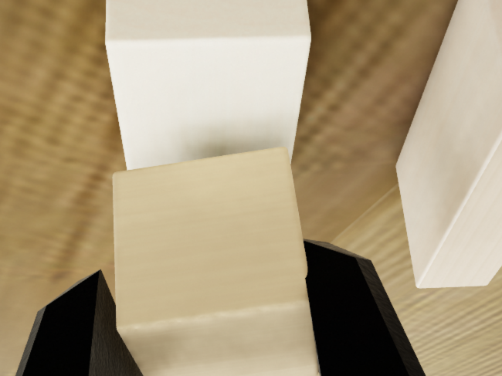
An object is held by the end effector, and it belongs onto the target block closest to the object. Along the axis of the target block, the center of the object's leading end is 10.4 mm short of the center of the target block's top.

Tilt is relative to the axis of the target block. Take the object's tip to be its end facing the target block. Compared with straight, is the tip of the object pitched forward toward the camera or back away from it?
The tip is pitched back away from the camera.
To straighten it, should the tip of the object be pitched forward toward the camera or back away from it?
The tip should be pitched forward toward the camera.
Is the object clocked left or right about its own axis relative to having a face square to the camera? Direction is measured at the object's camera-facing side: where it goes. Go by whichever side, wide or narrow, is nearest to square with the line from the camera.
Left
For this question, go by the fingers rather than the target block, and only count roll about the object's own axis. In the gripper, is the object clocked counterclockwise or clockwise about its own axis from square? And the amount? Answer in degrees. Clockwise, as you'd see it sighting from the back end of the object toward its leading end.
Clockwise, 1.4°
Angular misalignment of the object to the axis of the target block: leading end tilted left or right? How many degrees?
Left, 2.6°
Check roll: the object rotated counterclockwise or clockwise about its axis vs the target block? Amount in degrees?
Counterclockwise, 7.9°
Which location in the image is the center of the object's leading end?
[211, 206]
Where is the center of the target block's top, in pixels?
[209, 155]
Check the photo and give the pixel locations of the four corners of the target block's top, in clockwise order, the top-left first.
[103, 43], [313, 38], [281, 230], [137, 235]
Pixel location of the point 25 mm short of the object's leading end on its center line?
[224, 338]
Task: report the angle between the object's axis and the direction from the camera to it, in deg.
55.9°
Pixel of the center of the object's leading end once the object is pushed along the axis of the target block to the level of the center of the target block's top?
[209, 155]
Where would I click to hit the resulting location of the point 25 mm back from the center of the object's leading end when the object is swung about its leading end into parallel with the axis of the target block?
[217, 343]
